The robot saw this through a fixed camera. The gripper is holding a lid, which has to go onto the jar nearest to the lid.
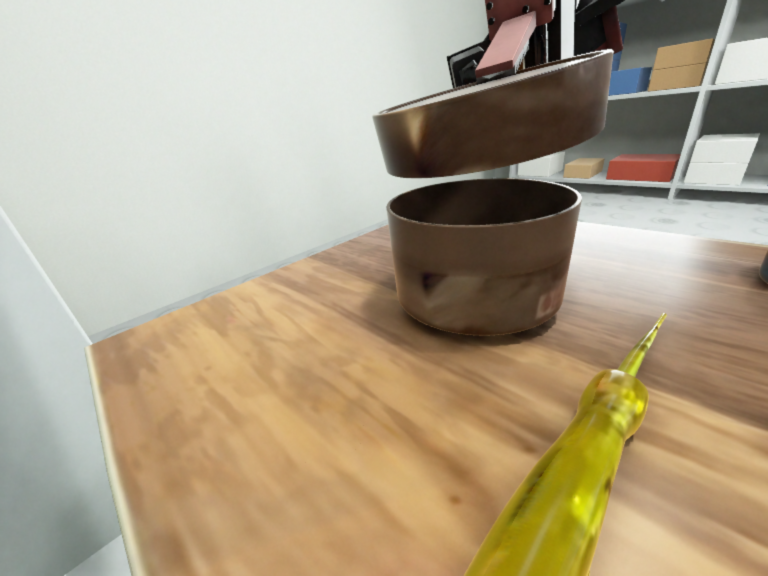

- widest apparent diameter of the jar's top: 196 px
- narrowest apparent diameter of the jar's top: 48 px
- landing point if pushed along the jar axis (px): (482, 198)
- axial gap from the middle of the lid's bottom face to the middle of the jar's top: 25.4 mm
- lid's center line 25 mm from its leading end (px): (479, 86)
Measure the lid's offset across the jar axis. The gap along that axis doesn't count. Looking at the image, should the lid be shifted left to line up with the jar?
Yes
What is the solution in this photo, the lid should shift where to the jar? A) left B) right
A
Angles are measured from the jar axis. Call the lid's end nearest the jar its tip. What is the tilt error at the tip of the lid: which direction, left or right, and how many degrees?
Right, 7°
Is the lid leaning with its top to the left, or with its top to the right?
Top to the left
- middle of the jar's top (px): (476, 197)
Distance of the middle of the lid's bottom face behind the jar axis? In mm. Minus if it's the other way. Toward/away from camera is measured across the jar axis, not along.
-2.6
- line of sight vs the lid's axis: 80 degrees
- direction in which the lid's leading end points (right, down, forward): [0.24, 0.83, 0.49]
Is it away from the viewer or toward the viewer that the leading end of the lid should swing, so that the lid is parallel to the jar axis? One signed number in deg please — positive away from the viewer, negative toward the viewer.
-4
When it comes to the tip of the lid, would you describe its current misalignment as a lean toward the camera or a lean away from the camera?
Away
